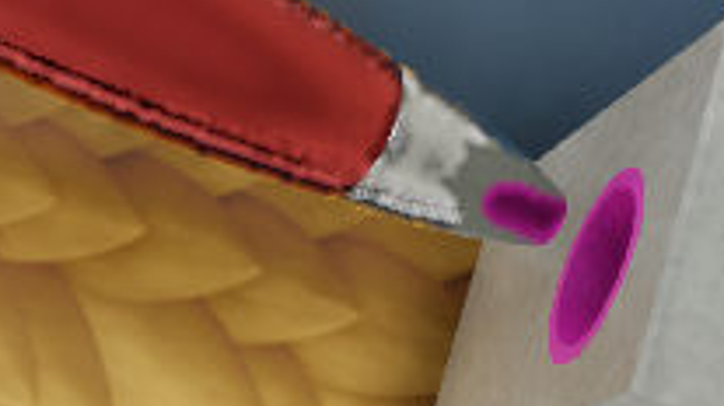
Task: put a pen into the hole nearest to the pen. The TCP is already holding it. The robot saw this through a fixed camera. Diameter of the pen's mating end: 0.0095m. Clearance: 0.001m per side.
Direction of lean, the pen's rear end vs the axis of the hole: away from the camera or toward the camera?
toward
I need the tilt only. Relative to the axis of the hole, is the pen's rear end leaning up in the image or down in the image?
up
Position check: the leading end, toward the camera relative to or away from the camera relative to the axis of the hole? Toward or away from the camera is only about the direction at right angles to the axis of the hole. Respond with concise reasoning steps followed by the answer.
Leading end at [551, 220], hole at [595, 265]
Gap along the axis ≈ 3.1 mm
Pushed straight in, it lands at [593, 236]
Its miss has a component of 12.3 px away from the camera
Scale that way ≈ 4.29 px/mm
Offset = 12.3 / 4.29 = 2.9 mm
=> away
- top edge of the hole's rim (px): [627, 184]
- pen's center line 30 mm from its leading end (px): [165, 34]
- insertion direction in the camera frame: [0.93, 0.35, 0.14]
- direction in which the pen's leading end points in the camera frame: [0.85, 0.38, 0.35]
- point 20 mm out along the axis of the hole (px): [315, 157]
